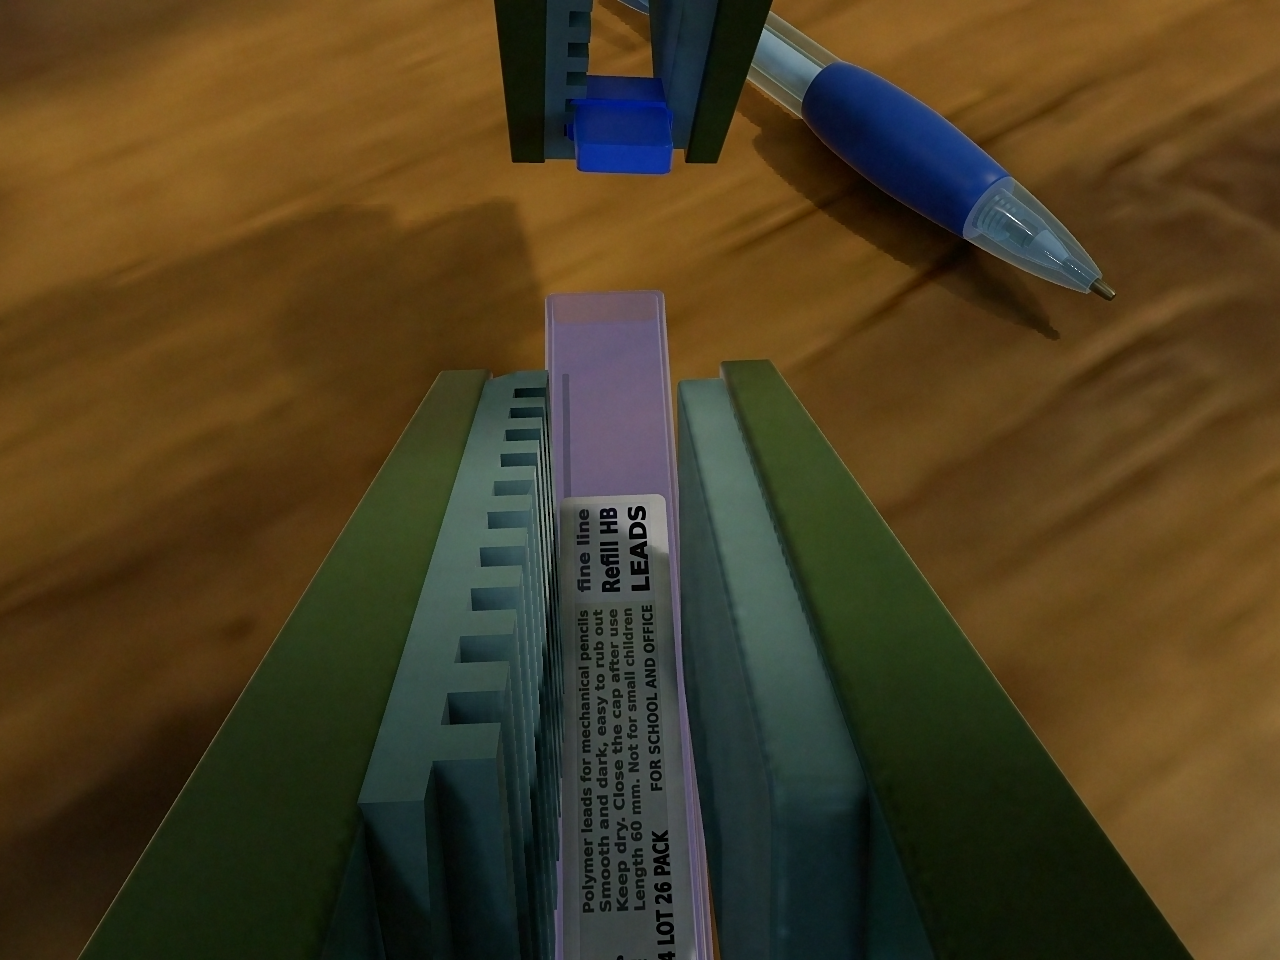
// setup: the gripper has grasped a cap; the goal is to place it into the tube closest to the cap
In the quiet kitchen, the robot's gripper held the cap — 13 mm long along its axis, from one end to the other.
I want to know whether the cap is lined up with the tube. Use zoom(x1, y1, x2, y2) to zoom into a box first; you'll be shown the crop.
zoom(470, 10, 870, 410)
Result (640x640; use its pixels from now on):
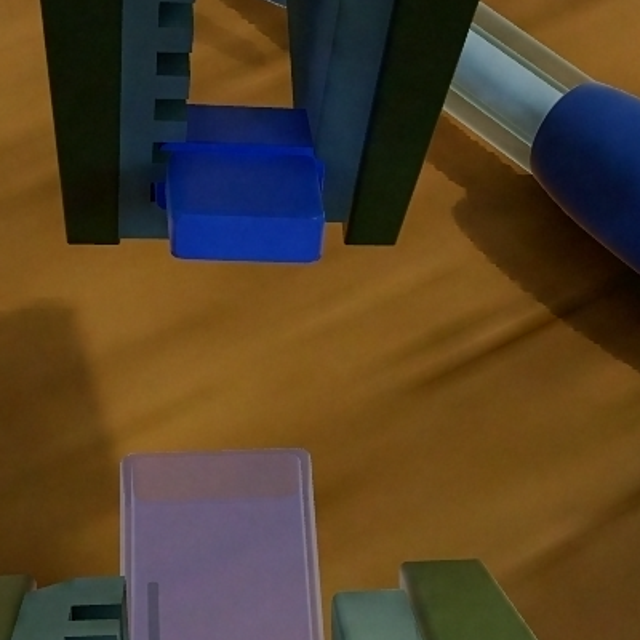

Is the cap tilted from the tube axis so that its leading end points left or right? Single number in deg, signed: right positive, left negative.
2

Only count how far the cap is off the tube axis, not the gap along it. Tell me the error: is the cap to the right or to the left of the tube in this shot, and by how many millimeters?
To the right, 2.5 millimeters
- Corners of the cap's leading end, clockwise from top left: (172, 210), (327, 215), (321, 267), (169, 262)
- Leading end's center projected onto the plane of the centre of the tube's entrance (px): (259, 444)

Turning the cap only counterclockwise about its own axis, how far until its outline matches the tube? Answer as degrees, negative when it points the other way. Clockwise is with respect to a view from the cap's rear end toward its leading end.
-6

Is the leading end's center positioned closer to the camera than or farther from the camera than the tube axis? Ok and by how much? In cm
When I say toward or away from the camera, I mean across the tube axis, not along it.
Closer, 0.26 cm

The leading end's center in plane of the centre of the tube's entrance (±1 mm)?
No
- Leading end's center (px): (248, 239)

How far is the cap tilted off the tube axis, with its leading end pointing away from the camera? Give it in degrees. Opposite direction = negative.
-11

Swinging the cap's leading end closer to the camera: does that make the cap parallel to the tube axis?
No
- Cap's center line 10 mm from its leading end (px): (237, 158)
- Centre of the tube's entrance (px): (216, 477)
